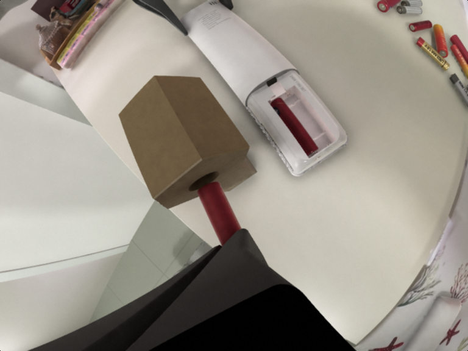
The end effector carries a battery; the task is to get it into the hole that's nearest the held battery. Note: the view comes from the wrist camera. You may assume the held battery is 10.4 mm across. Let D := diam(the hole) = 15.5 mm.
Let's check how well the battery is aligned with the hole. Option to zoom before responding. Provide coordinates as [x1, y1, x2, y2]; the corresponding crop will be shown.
[170, 140, 290, 260]
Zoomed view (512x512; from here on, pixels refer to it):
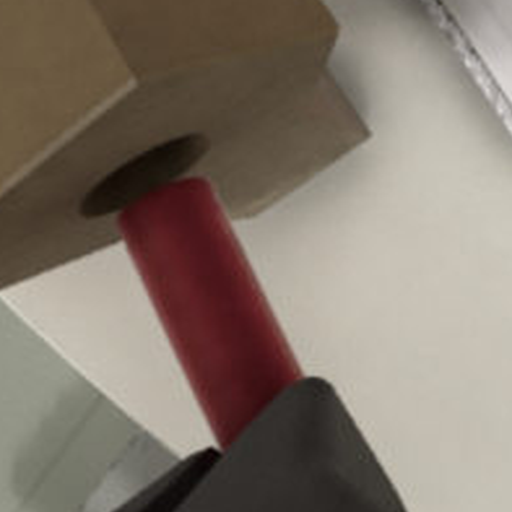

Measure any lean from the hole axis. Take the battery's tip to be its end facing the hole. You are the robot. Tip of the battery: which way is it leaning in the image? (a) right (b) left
a

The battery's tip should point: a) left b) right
a

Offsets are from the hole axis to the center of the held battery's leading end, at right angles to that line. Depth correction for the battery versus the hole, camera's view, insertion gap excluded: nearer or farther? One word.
farther

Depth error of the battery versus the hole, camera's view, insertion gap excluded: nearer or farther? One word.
nearer
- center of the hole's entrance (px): x=146, y=176
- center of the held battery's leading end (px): x=160, y=195
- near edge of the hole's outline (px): x=135, y=157
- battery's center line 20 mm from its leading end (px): x=249, y=384
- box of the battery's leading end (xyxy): [111, 170, 207, 219]
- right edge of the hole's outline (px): x=213, y=137
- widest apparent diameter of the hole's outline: 153 px
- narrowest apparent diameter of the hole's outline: 40 px
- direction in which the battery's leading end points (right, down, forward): [-0.43, -0.87, 0.22]
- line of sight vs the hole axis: 75 degrees
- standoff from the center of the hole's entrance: 3 mm
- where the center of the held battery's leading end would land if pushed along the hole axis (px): x=145, y=171
